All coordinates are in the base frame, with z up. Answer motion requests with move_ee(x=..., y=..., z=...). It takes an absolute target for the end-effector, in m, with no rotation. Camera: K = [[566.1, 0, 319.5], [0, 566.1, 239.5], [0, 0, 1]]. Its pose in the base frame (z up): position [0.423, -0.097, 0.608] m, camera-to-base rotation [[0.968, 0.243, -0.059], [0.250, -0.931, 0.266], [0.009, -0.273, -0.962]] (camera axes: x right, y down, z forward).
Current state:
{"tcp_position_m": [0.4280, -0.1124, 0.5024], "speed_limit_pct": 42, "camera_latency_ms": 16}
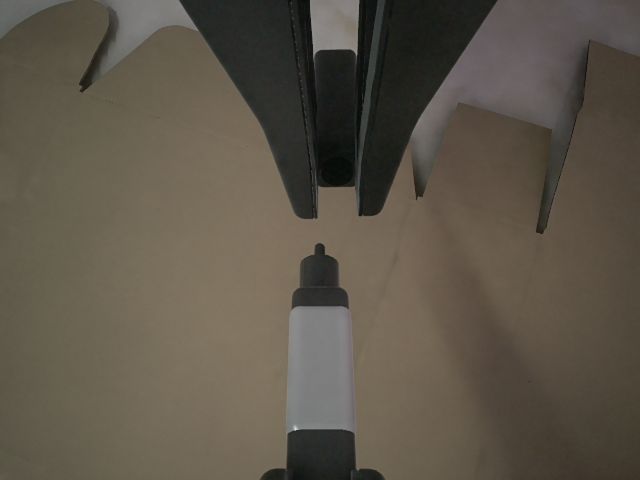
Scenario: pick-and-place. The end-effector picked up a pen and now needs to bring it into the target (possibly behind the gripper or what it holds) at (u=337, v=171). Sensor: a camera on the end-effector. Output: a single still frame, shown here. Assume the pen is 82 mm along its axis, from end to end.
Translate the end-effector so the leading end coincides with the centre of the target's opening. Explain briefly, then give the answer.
Now at [0.4280, -0.1124, 0.5024]
Move by [-0.0006, 0.0209, -0.0024]
x: 0.4280 - 0.0006 = 0.4274
y: -0.1124 + 0.0209 = -0.0915
z: 0.5024 - 0.0024 = 0.5000
So: move_ee(x=0.4274, y=-0.0915, z=0.5000)
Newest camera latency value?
16 ms
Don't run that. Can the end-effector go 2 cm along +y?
move_ee(x=0.4280, y=-0.0924, z=0.5024)
